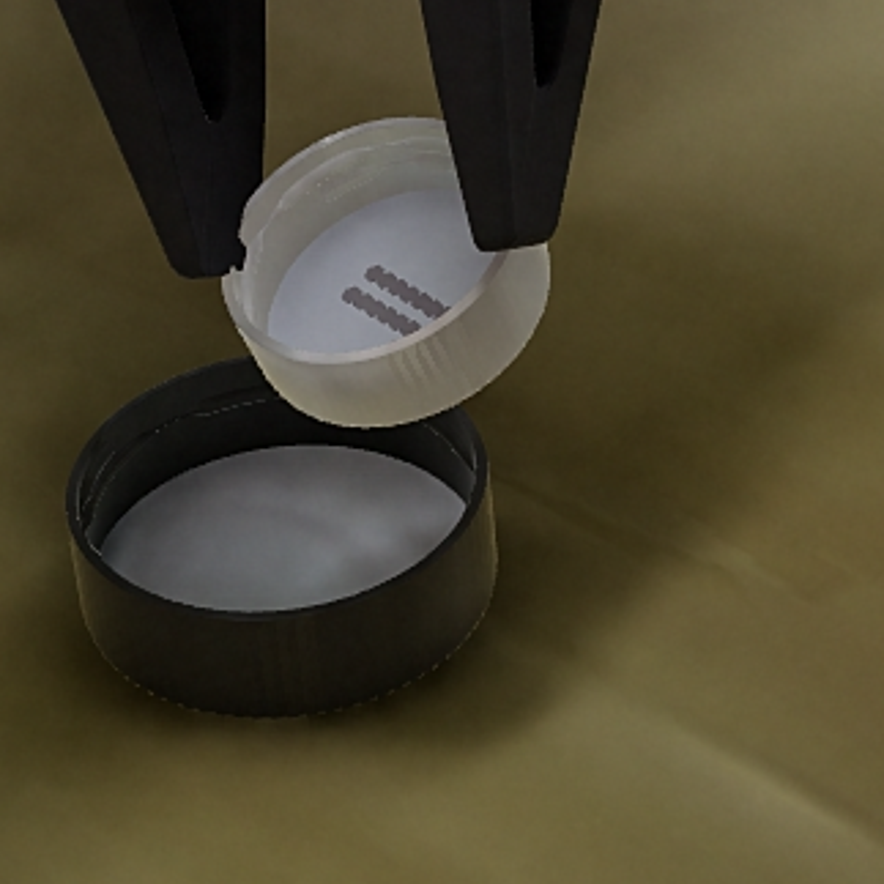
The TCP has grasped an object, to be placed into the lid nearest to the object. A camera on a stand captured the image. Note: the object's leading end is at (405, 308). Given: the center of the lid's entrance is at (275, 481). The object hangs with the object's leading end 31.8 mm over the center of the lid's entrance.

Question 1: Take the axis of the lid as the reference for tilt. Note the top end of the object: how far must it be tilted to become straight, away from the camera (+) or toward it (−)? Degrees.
10°
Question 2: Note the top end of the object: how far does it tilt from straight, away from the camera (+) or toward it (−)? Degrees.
-10°
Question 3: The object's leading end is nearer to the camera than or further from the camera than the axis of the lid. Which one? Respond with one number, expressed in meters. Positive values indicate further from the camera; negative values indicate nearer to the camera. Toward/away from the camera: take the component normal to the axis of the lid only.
-0.015
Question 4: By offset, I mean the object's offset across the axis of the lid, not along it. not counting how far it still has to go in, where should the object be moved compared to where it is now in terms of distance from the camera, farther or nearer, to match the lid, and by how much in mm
farther, 15 mm
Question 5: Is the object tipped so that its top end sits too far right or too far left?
left
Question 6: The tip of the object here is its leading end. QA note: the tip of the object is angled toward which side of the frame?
Right
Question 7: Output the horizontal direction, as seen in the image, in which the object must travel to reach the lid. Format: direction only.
left
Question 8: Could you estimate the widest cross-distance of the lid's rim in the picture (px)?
403
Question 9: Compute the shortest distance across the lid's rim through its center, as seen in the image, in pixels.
251
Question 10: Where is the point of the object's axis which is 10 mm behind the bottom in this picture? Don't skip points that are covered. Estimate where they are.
(371, 243)
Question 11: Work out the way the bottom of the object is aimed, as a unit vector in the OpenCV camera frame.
[0.36, 0.61, 0.71]
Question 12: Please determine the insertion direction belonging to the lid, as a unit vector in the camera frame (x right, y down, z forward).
[0.12, 0.78, 0.61]
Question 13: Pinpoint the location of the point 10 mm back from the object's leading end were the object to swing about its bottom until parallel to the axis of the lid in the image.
(396, 225)
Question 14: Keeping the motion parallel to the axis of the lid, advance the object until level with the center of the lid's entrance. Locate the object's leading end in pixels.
(434, 559)
